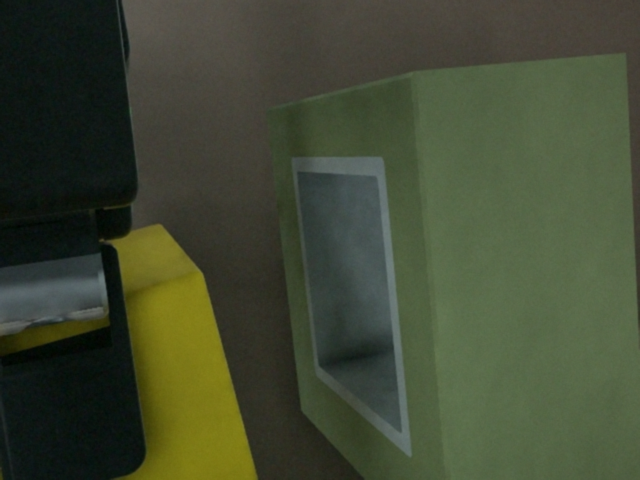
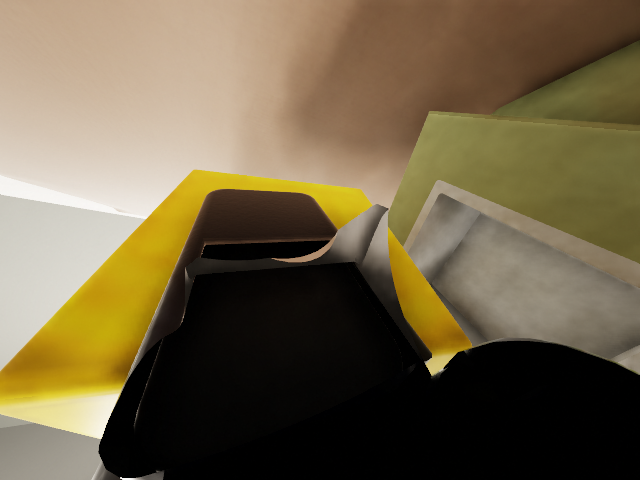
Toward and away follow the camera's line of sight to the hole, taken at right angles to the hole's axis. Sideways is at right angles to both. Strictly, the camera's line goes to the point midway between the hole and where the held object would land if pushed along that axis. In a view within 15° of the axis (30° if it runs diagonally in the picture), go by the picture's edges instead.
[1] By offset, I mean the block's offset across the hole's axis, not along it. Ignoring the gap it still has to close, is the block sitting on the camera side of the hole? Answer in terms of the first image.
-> Yes
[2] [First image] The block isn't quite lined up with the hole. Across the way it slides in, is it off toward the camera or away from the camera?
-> toward
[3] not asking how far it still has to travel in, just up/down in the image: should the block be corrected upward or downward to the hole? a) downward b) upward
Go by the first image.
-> b
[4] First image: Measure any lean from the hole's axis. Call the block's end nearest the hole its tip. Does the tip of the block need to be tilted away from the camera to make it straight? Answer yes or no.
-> yes
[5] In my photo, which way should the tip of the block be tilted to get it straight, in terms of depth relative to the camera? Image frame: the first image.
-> Away from the camera
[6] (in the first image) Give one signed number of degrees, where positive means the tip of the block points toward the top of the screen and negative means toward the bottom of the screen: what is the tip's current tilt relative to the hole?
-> 7.6
